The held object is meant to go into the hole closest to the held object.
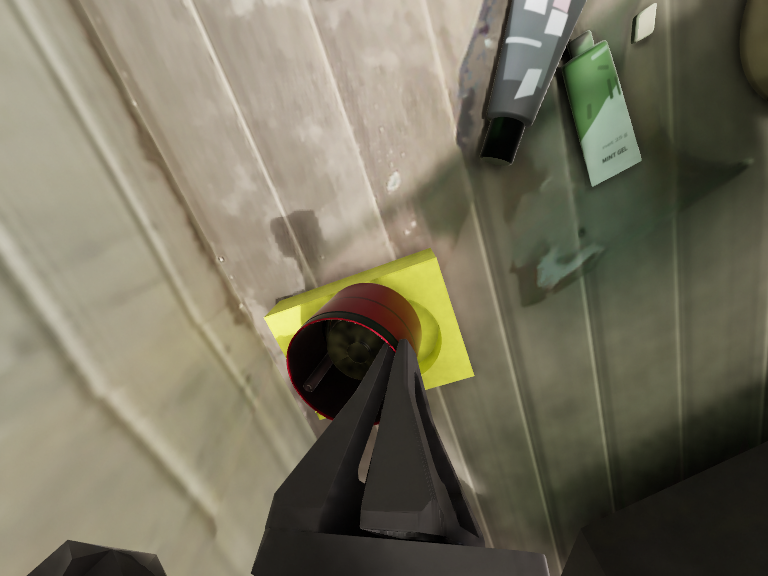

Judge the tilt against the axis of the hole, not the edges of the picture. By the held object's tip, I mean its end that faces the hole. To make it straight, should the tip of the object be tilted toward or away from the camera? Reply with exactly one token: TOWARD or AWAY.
AWAY

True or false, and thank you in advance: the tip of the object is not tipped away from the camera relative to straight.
True

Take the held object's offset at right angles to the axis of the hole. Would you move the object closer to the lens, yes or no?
No

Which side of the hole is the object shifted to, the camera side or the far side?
The camera side, 14.0 mm.

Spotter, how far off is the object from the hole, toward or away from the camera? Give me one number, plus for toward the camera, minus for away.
+14.0 mm

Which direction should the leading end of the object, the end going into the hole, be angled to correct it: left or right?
left

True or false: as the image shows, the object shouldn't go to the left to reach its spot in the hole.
True
